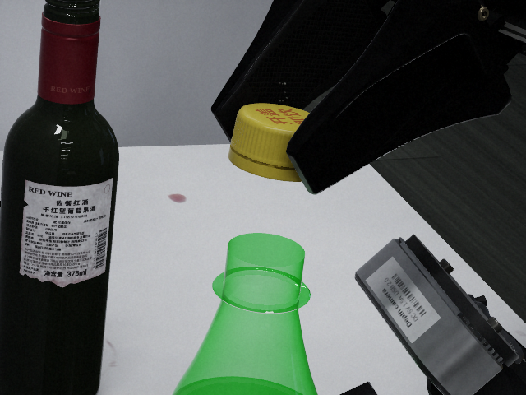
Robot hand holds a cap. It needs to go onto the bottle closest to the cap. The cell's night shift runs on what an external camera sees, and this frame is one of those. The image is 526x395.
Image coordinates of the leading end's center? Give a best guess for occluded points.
(274, 165)

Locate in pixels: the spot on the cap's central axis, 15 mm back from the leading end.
(282, 121)

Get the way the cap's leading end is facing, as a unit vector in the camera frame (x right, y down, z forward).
[-0.18, 0.93, 0.32]

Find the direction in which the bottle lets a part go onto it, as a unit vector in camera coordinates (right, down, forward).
[-0.11, 0.91, 0.39]

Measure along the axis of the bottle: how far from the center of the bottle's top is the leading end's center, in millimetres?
30.2 mm

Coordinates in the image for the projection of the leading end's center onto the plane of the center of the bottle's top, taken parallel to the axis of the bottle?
(264, 248)

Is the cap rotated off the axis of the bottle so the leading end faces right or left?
left

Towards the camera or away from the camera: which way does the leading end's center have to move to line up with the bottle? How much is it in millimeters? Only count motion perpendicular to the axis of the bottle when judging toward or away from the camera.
towards, 0.2 mm

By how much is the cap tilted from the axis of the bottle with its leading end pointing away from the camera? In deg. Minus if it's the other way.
-4

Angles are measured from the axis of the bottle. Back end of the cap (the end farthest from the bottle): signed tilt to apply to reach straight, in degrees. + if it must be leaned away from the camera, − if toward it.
-4°
